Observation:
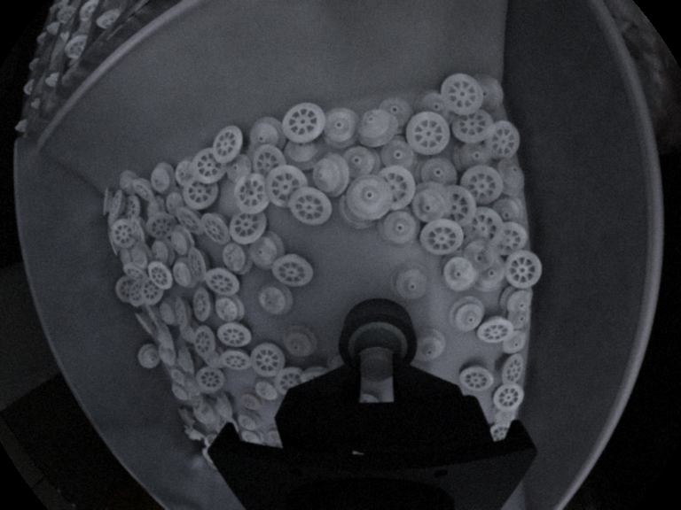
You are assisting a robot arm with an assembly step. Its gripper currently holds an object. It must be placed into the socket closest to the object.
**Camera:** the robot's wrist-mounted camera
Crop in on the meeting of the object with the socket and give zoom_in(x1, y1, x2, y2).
zoom_in(330, 300, 440, 410)
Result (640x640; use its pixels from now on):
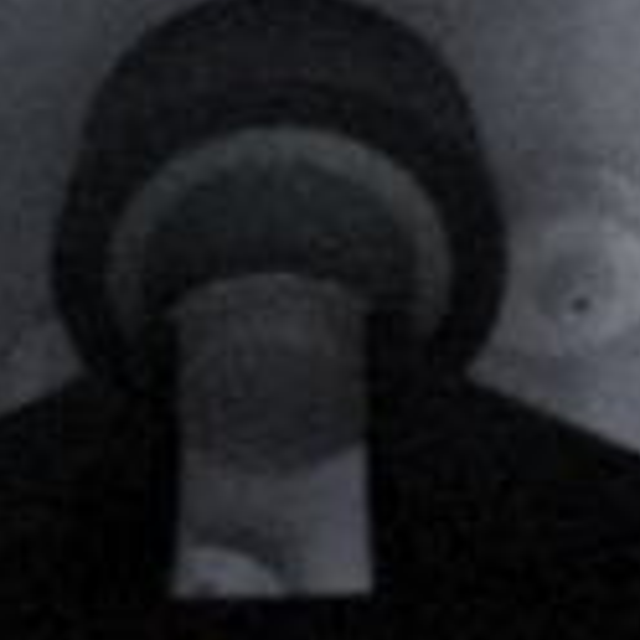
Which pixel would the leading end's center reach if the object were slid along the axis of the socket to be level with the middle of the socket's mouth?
x=274, y=331
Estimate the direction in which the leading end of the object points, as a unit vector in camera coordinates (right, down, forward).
[0.12, -0.32, 0.94]
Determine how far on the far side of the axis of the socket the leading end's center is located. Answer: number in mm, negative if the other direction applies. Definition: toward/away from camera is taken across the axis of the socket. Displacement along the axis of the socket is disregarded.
6.9
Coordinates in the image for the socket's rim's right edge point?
x=417, y=279
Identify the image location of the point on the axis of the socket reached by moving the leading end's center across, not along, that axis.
x=278, y=314
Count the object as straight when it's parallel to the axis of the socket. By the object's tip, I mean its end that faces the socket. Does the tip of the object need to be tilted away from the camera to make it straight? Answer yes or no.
yes
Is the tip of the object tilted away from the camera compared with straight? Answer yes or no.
no
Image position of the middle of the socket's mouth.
x=278, y=281
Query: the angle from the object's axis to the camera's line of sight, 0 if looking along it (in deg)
42°
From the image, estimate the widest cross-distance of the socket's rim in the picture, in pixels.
277 px
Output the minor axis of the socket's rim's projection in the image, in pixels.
232 px
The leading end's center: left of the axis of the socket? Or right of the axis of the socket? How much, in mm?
Left, 0.4 mm
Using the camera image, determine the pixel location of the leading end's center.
x=273, y=365
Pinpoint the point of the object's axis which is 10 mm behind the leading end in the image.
x=271, y=427
